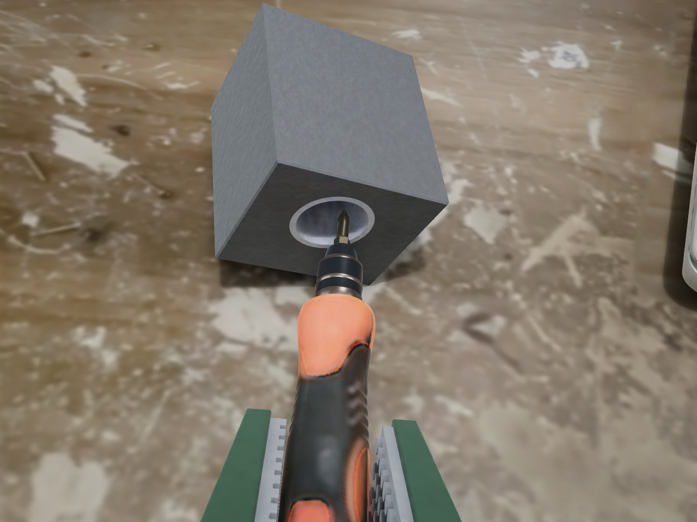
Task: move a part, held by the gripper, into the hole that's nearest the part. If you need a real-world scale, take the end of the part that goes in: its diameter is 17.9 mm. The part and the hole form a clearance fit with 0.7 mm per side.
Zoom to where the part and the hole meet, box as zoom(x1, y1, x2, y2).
zoom(210, 140, 540, 470)
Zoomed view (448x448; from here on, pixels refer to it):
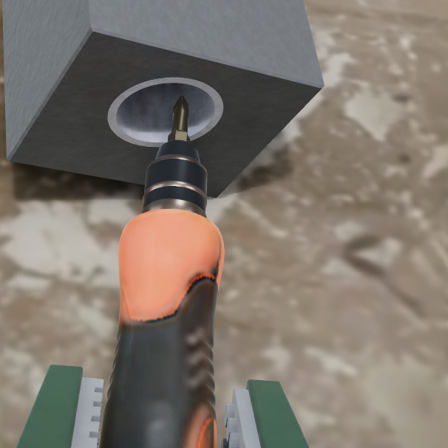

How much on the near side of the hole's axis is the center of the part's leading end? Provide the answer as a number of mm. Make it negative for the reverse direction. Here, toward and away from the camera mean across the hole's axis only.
5.3

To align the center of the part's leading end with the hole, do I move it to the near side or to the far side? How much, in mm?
5.3 mm to the far side

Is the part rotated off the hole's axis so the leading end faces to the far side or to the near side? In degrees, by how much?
4° to the far side

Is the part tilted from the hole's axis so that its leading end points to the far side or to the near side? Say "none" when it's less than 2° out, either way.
far side

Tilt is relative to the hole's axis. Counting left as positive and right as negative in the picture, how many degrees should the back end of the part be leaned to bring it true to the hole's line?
-9°

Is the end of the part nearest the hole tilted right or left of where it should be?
right

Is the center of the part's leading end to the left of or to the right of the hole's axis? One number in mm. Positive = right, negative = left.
3.6

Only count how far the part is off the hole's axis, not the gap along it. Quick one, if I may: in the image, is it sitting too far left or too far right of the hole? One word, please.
right
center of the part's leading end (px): (182, 96)
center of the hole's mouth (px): (165, 113)
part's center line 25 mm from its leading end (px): (174, 204)
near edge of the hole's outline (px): (160, 83)
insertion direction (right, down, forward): [-0.12, -0.83, 0.54]
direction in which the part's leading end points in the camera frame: [0.05, -0.80, 0.60]
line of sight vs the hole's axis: 54°

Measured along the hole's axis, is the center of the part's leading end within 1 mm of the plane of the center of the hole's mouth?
yes
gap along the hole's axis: 0.4 mm
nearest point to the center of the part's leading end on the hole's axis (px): (165, 115)
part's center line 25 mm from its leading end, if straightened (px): (198, 208)
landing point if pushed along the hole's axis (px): (181, 95)
